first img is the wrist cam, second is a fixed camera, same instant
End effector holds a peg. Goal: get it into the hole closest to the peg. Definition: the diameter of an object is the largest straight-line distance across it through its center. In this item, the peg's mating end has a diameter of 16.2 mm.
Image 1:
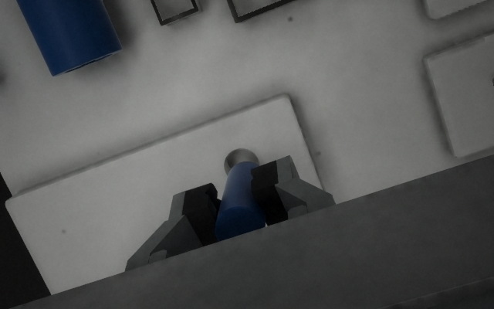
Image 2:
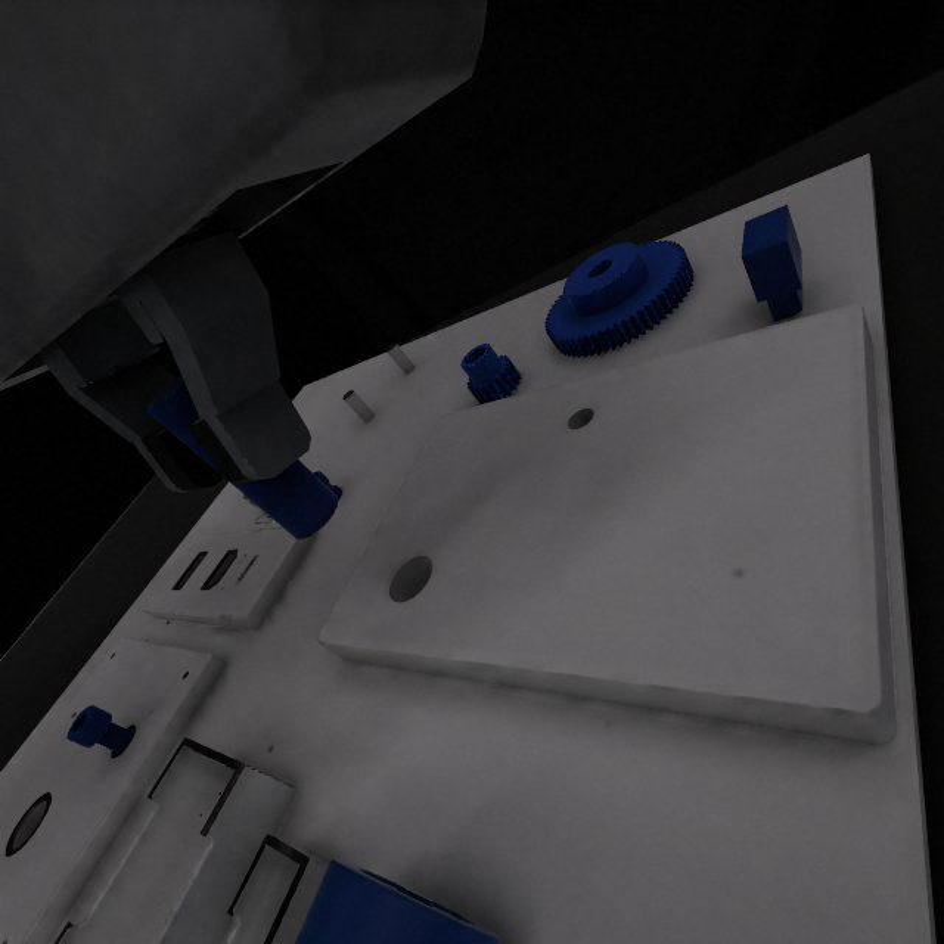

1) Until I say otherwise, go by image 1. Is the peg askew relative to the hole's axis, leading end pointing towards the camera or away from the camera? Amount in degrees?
1° towards
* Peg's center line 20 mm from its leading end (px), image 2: (264, 470)
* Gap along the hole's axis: 35 mm
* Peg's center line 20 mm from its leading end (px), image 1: (244, 197)
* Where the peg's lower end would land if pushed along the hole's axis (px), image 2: (395, 585)
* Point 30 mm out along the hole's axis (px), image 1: (237, 185)
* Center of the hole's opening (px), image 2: (410, 578)
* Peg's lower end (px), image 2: (316, 517)
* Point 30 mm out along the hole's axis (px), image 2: (344, 519)
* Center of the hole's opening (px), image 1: (241, 165)
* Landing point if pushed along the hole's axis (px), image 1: (250, 157)
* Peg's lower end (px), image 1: (247, 179)

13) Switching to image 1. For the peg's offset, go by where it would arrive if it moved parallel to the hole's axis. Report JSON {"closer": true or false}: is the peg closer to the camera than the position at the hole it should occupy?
{"closer": true}

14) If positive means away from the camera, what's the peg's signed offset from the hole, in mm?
-5 mm

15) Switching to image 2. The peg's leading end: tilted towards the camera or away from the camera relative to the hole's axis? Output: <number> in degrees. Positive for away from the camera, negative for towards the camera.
0
